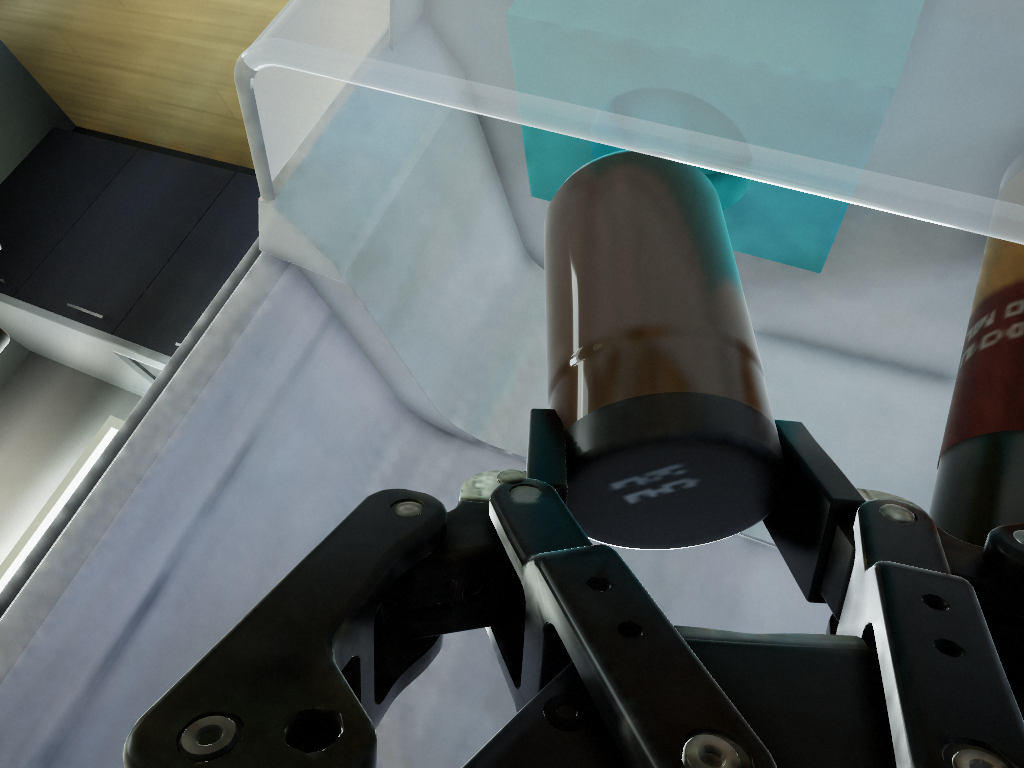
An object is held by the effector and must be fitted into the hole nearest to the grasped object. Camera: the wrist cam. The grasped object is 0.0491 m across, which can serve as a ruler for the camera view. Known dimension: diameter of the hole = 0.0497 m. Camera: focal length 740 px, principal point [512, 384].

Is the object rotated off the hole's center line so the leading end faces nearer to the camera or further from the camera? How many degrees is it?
further, 18°

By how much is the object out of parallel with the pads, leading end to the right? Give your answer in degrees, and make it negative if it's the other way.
-2

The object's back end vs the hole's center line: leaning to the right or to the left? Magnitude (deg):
right, 21°
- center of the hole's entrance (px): [668, 157]
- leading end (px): [629, 216]
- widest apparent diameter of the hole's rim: 169 px
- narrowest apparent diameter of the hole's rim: 122 px
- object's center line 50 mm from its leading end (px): [647, 348]
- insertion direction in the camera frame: [0.41, -0.83, 0.38]
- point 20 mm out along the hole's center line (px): [644, 207]
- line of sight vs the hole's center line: 47°
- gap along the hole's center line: 24.8 mm
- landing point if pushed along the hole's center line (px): [659, 154]
